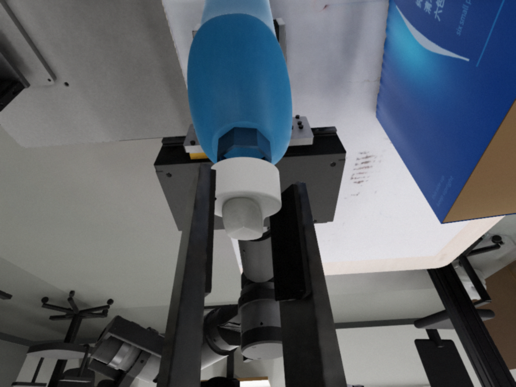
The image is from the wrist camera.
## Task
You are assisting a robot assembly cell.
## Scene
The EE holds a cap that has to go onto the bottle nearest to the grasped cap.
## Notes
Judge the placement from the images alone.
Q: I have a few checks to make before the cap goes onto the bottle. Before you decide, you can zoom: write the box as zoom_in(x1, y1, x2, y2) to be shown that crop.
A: zoom_in(170, 100, 320, 250)
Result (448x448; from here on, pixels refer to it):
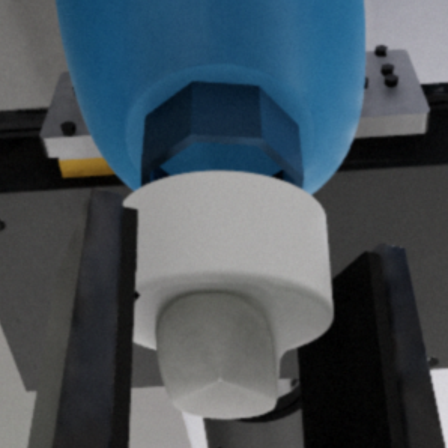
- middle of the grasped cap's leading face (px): (222, 225)
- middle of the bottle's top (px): (221, 197)
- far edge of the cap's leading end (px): (223, 268)
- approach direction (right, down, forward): [-0.04, -0.77, 0.64]
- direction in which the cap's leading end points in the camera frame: [-0.01, -0.92, 0.40]
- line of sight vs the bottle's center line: 44°
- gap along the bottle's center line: 6 mm
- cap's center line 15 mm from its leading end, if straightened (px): (223, 303)
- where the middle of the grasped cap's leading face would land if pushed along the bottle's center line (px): (221, 197)

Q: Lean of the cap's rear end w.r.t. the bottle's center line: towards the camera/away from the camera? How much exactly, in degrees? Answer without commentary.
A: 16° away

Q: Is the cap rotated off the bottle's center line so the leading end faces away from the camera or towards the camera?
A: towards
